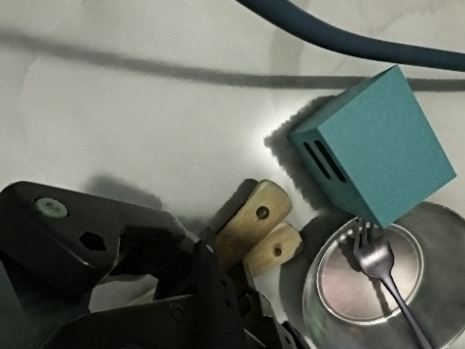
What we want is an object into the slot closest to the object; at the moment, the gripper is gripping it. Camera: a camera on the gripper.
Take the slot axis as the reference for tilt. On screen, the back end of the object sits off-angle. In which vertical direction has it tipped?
Down

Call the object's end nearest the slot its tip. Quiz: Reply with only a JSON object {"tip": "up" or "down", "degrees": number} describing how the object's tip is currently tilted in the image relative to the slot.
{"tip": "up", "degrees": 8.0}
